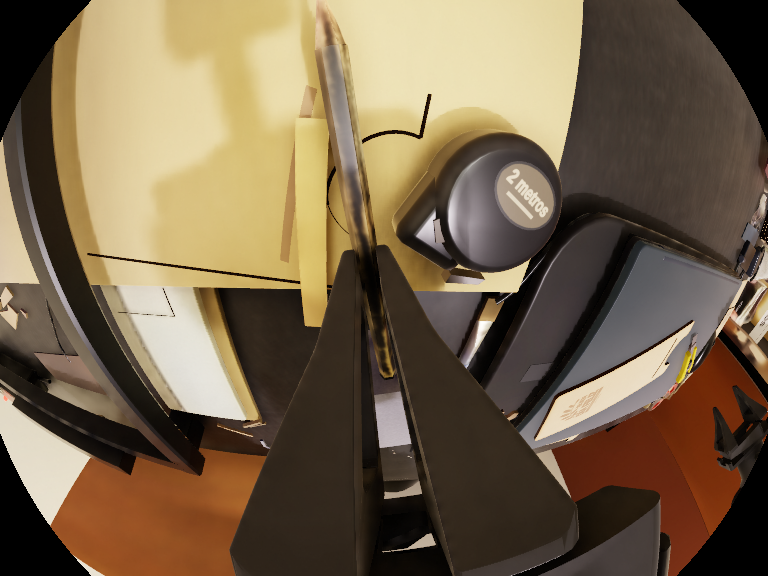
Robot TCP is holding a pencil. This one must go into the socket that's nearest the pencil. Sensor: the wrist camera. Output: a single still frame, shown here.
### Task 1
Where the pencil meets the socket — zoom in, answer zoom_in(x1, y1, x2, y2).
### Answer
zoom_in(330, 300, 430, 400)
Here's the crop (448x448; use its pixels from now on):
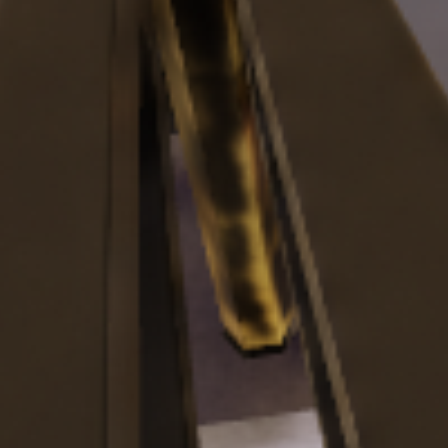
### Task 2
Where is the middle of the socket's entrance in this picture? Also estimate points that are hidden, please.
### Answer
(260, 328)
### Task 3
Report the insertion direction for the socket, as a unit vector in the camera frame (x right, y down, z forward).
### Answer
[0.12, 0.81, 0.57]
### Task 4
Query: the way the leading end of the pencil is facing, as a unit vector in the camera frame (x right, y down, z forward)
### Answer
[0.11, 0.74, 0.67]
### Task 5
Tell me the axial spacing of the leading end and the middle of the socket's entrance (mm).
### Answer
3.6 mm
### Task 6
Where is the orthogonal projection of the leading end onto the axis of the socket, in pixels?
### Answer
(256, 307)
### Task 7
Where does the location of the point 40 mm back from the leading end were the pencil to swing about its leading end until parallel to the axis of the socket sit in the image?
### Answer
(200, 13)
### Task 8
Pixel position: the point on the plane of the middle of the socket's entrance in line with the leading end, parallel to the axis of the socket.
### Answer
(262, 340)
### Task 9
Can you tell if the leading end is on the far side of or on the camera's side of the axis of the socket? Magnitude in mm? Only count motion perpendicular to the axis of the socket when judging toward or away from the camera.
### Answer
Camera's side, 1.6 mm
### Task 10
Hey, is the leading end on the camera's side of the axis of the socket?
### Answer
Yes
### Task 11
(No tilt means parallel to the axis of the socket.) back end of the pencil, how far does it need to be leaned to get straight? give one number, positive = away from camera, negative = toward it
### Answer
+7°
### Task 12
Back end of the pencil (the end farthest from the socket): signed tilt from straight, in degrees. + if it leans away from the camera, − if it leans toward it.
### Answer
-7°
